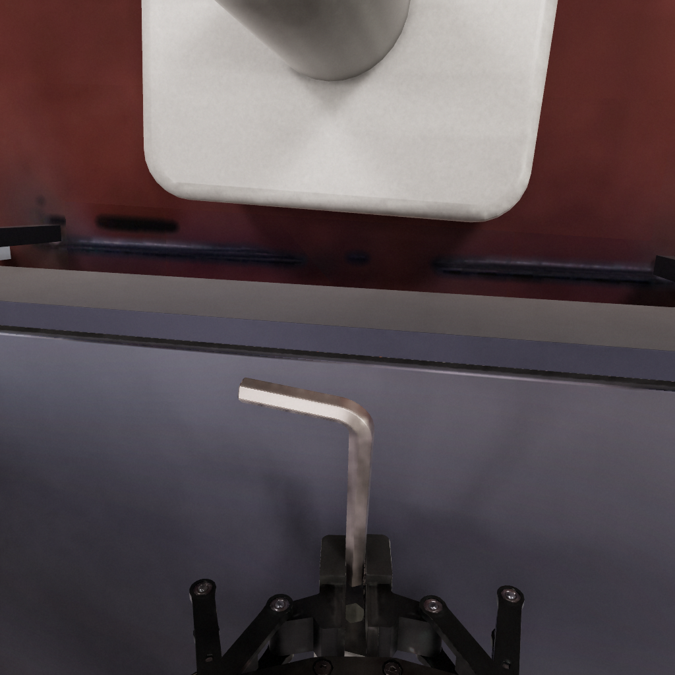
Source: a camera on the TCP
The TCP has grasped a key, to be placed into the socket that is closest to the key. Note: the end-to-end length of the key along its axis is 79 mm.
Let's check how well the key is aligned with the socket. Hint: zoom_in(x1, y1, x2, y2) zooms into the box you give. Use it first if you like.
zoom_in(260, 490, 420, 650)
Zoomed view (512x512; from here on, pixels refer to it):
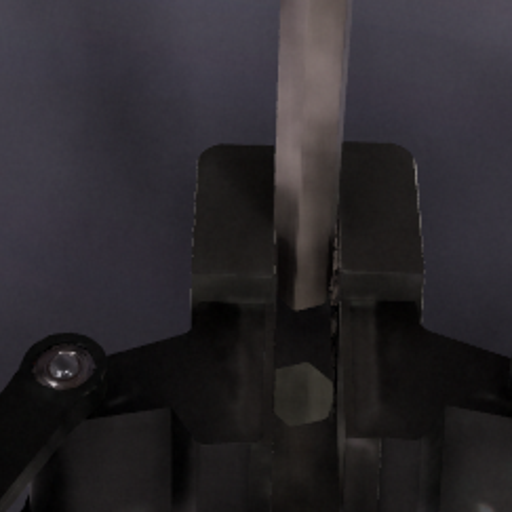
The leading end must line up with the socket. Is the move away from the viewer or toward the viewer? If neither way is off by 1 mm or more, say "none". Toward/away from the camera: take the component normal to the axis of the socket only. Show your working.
Leading end at (302, 282), socket at (299, 393)
Gap along the axis ≈ 9.2 mm
Pushed straight in, it lands at (300, 346)
Its miss has a component of 47.0 px away from the viewer
Scale that way ≈ 8.85 px/mm
Offset = 47.0 / 8.85 = 5.3 mm
=> toward
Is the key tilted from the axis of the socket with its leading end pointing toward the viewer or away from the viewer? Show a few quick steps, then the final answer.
If it were straight, the key would be seen about 40° from end-on
It's seen about 26° from end-on
Its rear end leans 40 - 26 = 14° toward the viewer, so its leading end points away from the viewer
=> away
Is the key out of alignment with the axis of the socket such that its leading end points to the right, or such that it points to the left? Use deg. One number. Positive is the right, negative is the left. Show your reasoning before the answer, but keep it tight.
Leading end at (302, 282)
30 mm back along its center line: (310, 116)
If it were straight, that would be at (308, 51)
The difference has a component of 3.8 px to the right
At about 11.22 px/mm, that's 3.8 / 11.22 = 0.3 mm
Its rear end leans asin(0.3 / 30) = 1° that way, so its leading end points to the left
=> -1
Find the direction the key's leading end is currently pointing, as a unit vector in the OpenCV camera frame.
[-0.01, 0.77, 0.64]
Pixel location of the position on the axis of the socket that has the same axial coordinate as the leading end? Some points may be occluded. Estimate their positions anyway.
(301, 329)
